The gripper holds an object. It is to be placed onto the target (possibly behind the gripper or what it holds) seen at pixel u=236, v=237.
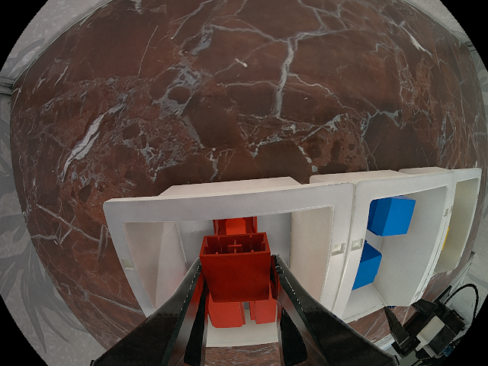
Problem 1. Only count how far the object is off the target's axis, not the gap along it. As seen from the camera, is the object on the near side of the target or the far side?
near

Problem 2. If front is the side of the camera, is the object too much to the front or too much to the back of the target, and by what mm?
Too much to the front, 2.7 mm.

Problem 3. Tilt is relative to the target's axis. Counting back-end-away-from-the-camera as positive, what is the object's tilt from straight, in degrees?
10 degrees

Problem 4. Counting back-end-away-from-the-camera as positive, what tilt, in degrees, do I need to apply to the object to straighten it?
-10 degrees
